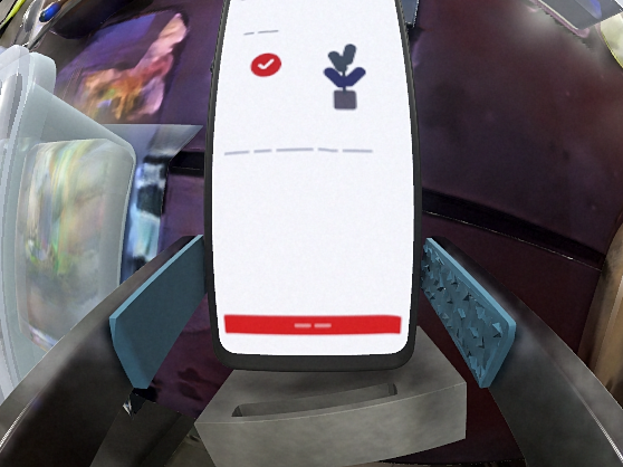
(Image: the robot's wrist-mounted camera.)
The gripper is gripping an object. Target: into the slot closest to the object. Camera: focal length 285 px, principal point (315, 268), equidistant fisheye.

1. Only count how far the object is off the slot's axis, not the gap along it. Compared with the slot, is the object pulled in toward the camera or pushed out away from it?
Pulled in
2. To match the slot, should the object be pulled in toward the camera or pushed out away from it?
Pushed out
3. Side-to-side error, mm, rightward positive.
4.6 mm
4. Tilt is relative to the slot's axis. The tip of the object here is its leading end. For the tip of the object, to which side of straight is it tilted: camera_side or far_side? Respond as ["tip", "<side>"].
["tip", "far_side"]
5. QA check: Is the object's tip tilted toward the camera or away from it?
The tip is tilted 4° away from the camera.
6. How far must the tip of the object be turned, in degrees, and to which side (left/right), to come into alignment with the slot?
12 degrees, right
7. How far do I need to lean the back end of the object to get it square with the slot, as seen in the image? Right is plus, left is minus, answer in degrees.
-12°
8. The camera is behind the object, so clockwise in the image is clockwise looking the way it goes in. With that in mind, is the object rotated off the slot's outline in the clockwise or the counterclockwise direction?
It's rotated off in the counterclockwise direction.
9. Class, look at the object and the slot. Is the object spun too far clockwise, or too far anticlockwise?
anticlockwise
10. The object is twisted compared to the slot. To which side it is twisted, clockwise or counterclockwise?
Counterclockwise
